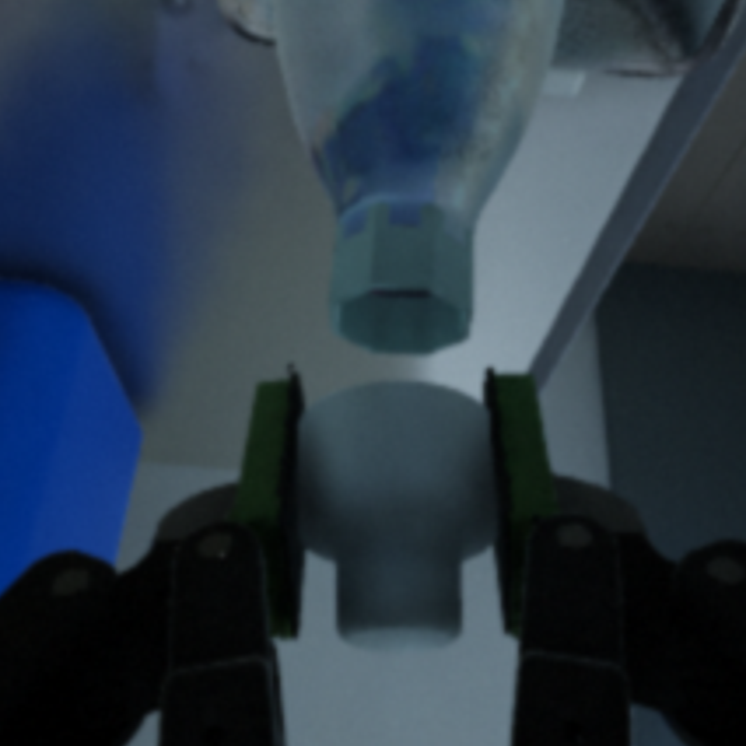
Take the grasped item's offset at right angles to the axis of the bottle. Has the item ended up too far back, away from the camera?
No
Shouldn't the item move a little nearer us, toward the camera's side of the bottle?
No
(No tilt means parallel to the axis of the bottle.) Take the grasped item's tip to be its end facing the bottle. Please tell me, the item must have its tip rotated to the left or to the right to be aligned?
To the right.
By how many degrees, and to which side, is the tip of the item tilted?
3° to the left
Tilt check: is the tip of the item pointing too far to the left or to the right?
left
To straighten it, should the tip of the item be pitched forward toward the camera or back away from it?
The tip should be pitched forward toward the camera.
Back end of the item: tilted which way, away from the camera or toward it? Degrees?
Toward the camera, 3°
